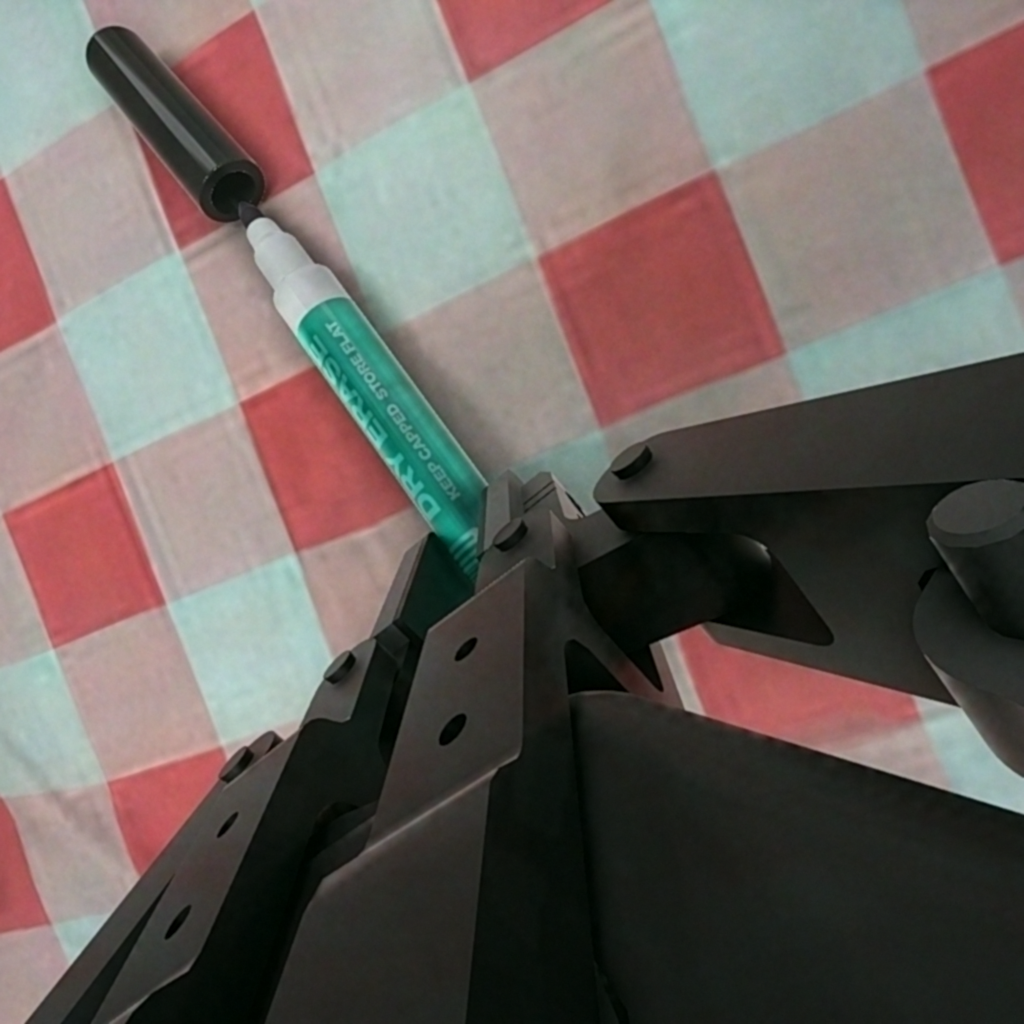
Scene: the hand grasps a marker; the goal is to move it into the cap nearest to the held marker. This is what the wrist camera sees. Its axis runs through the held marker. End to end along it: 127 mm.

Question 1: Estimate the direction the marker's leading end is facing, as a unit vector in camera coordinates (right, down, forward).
[-0.59, -0.80, 0.14]
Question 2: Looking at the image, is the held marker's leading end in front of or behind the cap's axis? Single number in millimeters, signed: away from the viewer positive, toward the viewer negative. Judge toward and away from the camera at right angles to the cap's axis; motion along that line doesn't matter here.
1.7
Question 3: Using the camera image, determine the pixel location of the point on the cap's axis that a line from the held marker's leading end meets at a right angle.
(238, 198)
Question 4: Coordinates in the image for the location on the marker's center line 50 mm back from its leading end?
(361, 369)
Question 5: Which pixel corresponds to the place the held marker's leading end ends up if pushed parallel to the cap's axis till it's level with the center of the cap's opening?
(237, 198)
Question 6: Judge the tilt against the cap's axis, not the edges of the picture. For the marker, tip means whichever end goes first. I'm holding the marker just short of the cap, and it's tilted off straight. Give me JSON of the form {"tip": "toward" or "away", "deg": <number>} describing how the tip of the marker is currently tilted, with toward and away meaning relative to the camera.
{"tip": "away", "deg": 4}
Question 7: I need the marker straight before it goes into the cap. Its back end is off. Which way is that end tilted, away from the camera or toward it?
Toward the camera.
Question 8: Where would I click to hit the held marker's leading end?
(241, 203)
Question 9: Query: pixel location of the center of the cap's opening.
(234, 193)
